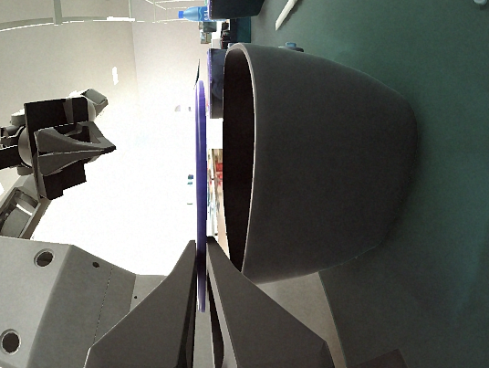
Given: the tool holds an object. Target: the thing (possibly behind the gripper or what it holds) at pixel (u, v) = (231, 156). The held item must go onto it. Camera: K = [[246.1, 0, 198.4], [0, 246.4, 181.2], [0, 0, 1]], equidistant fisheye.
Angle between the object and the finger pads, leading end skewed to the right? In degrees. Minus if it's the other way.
89.7

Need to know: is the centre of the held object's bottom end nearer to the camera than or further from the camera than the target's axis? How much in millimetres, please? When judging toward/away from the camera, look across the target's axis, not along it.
Unclear from this view: probably between 1 mm further and 22 mm further. I'd look again from closer, or from another side.

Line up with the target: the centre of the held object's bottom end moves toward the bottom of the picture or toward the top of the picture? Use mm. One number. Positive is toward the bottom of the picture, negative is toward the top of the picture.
-22

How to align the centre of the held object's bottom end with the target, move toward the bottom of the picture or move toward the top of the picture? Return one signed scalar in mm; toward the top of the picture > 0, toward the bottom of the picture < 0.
22

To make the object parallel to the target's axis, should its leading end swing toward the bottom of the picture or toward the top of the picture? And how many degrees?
Up, 0.6 degrees

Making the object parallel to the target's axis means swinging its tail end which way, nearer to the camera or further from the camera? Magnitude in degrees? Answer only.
Further, 1.0 degrees

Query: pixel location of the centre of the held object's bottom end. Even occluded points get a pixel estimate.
(204, 189)

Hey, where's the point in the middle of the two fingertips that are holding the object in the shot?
(201, 247)

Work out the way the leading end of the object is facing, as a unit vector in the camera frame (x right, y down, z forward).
[1.00, -0.01, 0.00]

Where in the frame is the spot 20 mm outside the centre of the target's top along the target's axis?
(200, 157)

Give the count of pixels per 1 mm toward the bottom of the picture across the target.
1.5

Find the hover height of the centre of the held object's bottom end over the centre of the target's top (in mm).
18 mm

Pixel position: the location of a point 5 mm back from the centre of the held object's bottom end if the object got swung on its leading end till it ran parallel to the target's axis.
(196, 189)

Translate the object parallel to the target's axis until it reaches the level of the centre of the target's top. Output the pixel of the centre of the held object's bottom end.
(230, 189)

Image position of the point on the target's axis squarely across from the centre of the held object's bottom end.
(203, 157)
